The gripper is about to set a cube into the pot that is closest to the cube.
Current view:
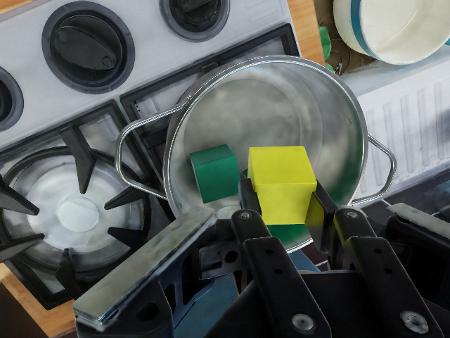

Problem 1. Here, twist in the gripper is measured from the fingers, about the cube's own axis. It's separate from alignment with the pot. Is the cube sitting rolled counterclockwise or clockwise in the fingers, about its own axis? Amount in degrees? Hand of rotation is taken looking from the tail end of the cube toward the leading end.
1° counterclockwise

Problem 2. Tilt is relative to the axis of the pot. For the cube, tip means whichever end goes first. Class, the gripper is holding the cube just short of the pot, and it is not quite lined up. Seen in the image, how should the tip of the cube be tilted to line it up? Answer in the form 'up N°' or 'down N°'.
down 19°

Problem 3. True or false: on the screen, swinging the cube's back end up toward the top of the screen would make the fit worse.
False

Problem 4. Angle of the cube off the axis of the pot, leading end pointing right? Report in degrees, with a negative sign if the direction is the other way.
10

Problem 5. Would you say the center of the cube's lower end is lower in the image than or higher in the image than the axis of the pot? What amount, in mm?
6 mm higher
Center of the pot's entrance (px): [271, 167]
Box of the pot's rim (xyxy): [170, 61, 361, 252]
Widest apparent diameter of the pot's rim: 204 px
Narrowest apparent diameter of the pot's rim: 177 px
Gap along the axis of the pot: 12 mm
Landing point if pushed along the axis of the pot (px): [266, 159]
